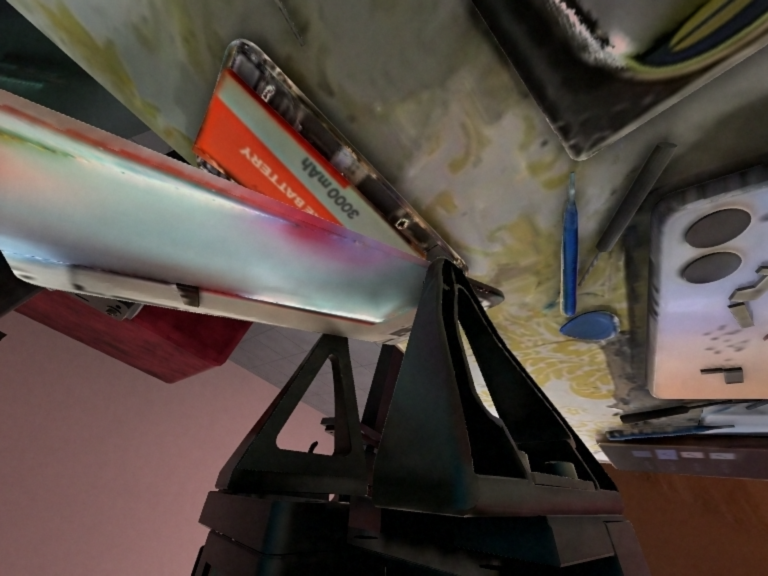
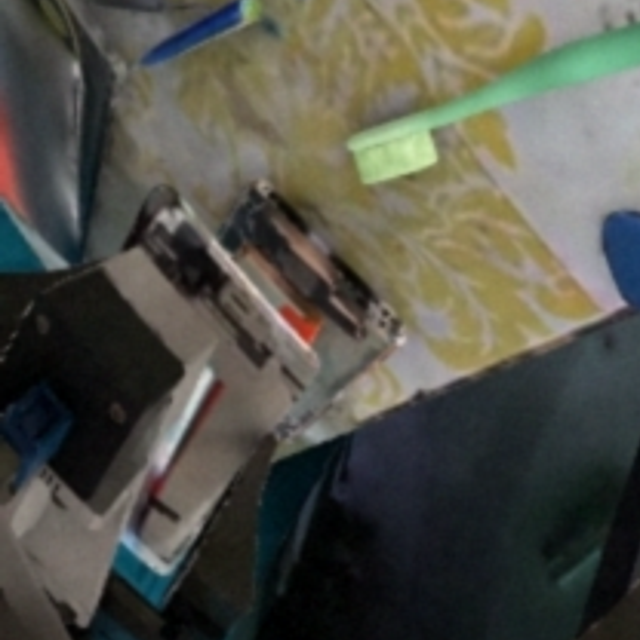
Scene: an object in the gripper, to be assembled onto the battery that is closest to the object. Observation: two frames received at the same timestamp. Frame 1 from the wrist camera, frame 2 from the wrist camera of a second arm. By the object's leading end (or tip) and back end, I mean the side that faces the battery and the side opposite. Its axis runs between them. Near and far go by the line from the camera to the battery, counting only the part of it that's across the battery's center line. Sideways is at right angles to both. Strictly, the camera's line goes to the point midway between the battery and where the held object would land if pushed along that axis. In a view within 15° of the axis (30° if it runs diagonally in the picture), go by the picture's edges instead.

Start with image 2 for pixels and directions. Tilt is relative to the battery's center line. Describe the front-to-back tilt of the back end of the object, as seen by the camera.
Leaning toward the camera
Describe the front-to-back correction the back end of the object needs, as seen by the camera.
Leaning away from the camera
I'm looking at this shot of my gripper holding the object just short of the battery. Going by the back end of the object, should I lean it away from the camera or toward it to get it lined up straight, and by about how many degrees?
Away from the camera, 24°
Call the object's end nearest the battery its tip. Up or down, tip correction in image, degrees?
Up 3°
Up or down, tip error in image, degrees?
Down 3°
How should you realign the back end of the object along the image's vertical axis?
Tilt it down
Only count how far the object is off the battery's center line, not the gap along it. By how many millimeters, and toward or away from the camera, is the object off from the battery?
18.0 mm toward the camera.
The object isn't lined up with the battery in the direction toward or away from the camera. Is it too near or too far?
Too near
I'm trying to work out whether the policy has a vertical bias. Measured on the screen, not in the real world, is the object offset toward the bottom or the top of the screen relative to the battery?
Top
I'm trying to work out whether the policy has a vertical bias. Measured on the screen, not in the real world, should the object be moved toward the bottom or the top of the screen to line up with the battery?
Bottom
